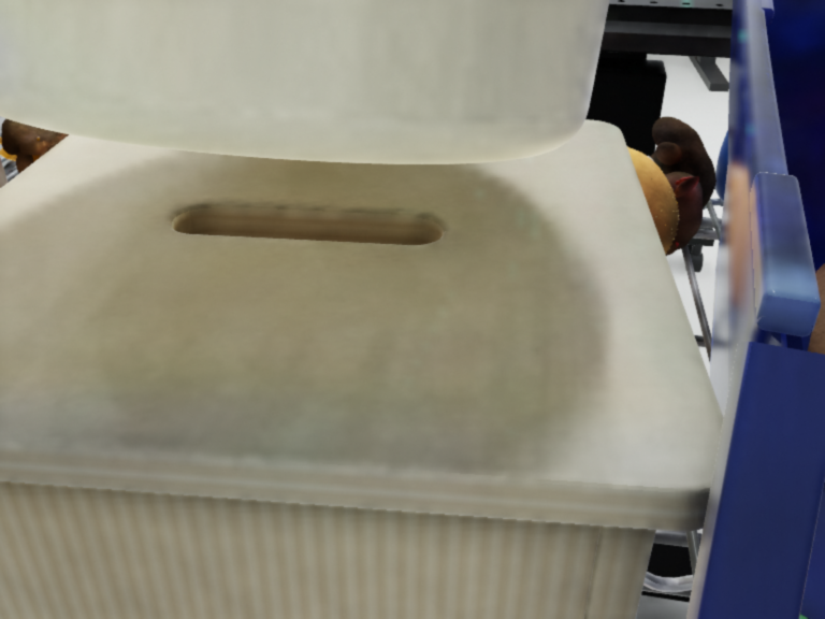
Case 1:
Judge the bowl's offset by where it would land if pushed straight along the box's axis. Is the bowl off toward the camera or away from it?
away
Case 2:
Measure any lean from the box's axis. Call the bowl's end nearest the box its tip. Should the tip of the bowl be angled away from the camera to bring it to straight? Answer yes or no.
yes
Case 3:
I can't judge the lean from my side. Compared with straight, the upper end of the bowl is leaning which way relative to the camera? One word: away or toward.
away
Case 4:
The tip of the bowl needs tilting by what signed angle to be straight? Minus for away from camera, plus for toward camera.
-13°
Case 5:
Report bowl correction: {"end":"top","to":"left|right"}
{"end":"top","to":"left"}
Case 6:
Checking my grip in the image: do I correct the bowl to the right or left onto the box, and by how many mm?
Right, 3.1 mm
